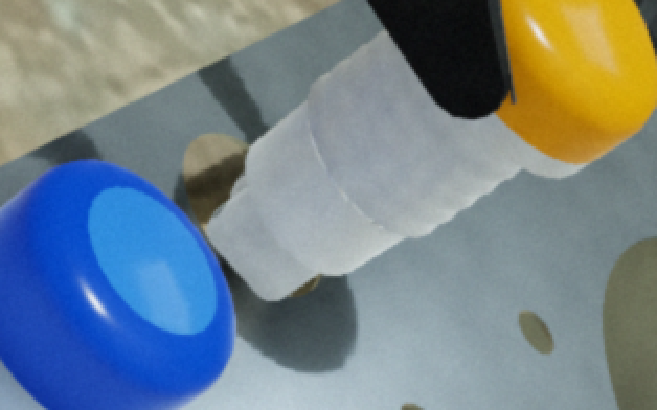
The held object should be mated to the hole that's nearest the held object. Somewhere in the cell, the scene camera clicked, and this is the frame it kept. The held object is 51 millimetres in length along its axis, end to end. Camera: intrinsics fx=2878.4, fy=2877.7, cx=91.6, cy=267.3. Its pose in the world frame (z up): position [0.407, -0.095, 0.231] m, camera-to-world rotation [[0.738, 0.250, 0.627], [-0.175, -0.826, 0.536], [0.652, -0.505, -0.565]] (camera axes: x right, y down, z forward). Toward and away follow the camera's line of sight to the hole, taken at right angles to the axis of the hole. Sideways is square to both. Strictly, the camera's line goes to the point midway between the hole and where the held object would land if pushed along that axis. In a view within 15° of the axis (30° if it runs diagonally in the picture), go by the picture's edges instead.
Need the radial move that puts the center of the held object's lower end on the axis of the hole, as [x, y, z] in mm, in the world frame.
[2.8, 5.4, 0.0]
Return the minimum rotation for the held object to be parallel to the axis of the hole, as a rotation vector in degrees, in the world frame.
[-1, 0, 0]
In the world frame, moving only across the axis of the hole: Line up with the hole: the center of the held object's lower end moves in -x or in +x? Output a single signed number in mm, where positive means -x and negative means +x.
-3
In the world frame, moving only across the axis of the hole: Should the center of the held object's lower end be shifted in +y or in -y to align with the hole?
+y
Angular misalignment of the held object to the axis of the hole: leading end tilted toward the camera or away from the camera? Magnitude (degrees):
Away, 1°
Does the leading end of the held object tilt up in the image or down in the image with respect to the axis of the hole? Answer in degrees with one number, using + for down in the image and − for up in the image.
-1
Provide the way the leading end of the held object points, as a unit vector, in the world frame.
[0.00, 0.02, -1.00]
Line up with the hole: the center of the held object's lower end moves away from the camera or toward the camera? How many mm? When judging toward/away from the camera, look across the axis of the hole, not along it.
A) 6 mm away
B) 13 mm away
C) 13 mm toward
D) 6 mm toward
A
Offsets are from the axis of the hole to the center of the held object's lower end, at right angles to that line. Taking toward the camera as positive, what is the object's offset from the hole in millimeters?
6 mm
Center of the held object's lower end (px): (248, 245)
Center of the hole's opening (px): (253, 214)
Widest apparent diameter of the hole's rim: 191 px
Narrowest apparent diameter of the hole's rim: 99 px
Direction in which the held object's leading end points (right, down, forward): [-0.66, 0.49, 0.57]
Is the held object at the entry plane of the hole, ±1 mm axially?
Yes
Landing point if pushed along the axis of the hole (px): (245, 247)
